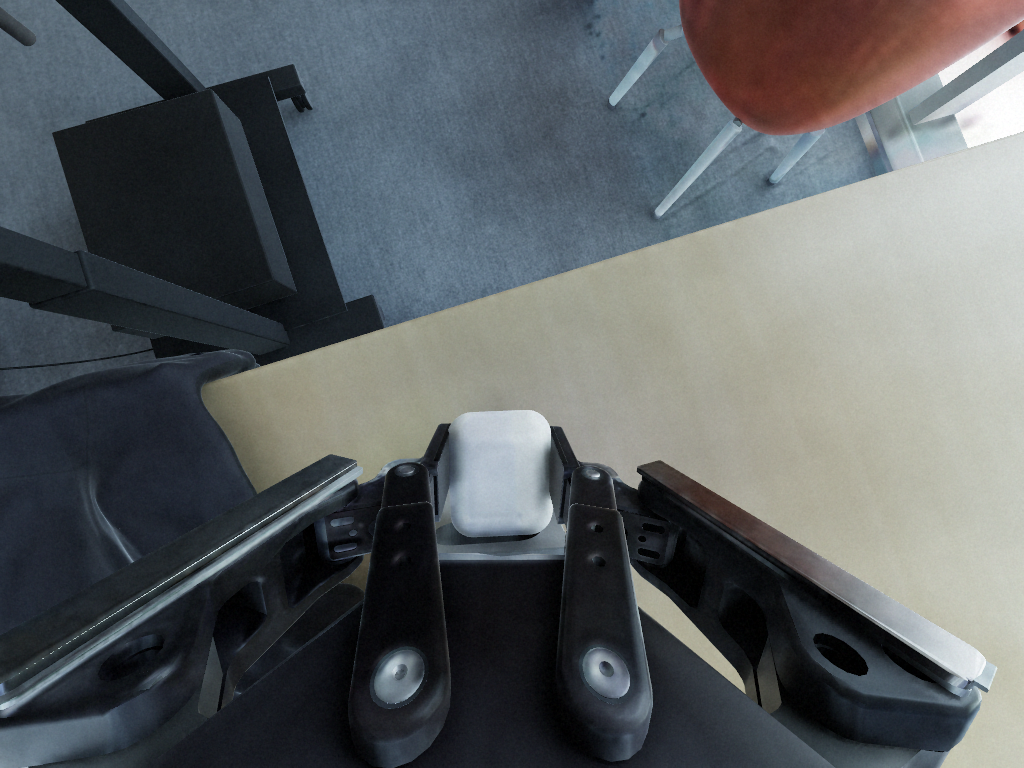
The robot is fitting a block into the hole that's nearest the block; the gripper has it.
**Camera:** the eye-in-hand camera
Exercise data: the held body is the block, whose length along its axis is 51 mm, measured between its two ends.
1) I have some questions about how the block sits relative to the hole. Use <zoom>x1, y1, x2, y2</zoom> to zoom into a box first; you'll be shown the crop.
<zoom>370, 340, 600, 570</zoom>
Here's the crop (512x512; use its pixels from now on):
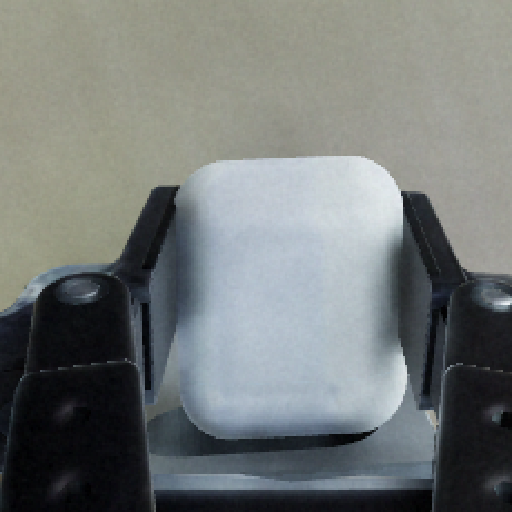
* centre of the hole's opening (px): (260, 423)
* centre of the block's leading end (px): (294, 425)
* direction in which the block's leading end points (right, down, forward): [0.03, 1.00, 0.09]
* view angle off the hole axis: 69.5°
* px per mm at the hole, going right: 5.1
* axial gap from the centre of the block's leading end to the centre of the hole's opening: 1.1 mm
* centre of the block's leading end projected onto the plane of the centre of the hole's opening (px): (294, 431)
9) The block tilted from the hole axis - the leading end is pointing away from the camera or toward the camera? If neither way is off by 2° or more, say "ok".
away
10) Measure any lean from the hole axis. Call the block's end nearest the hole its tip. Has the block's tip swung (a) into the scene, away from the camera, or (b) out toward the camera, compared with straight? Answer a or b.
a
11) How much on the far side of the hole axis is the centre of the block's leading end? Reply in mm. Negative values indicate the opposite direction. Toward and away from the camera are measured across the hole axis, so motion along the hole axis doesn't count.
-5.6
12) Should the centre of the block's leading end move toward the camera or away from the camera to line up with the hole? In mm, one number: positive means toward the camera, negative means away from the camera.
-5.6
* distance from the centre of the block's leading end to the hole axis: 8.6 mm
